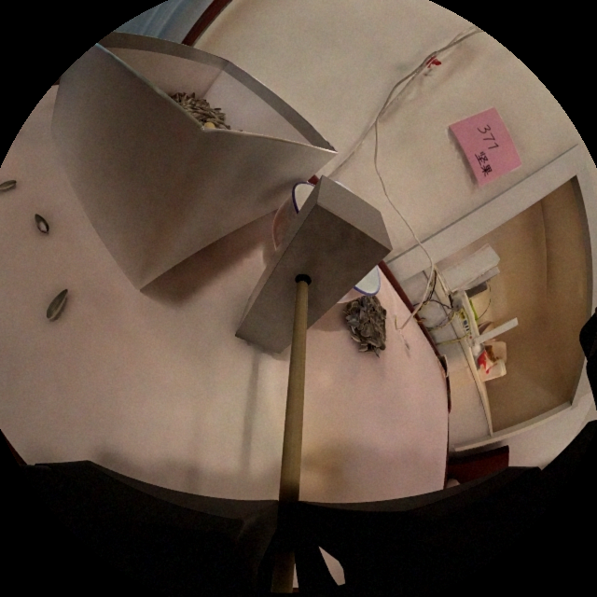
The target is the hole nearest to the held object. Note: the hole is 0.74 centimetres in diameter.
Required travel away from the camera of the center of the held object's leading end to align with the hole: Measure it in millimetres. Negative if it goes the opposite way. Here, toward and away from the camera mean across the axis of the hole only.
-0.7
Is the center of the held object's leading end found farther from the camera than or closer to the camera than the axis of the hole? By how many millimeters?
farther, 0.7 mm
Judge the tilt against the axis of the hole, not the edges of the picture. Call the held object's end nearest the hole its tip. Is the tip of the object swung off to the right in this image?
No.
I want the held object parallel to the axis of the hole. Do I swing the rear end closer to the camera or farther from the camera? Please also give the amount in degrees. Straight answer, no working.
closer, 6°
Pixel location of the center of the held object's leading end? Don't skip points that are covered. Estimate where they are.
[302, 283]
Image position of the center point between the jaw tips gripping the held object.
[285, 514]
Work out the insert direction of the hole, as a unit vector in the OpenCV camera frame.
[0.14, -0.73, 0.66]
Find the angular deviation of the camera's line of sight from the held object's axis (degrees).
50°
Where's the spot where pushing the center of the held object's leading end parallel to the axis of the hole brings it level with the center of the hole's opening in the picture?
[302, 281]
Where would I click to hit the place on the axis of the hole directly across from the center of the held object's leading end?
[302, 282]
